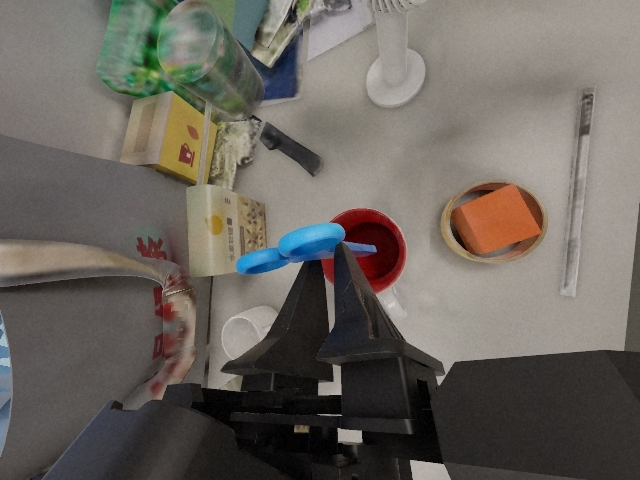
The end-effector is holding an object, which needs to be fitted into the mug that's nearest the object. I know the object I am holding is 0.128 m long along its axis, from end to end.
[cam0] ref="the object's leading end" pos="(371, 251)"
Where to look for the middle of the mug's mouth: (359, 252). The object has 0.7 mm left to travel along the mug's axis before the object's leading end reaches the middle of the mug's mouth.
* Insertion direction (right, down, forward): [0.30, 0.03, 0.95]
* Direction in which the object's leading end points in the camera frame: [0.57, 0.05, 0.82]
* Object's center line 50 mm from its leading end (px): (344, 250)
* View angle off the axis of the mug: 8°
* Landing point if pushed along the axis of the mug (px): (371, 251)
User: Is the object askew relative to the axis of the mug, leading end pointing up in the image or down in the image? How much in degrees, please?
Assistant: Down, 1°
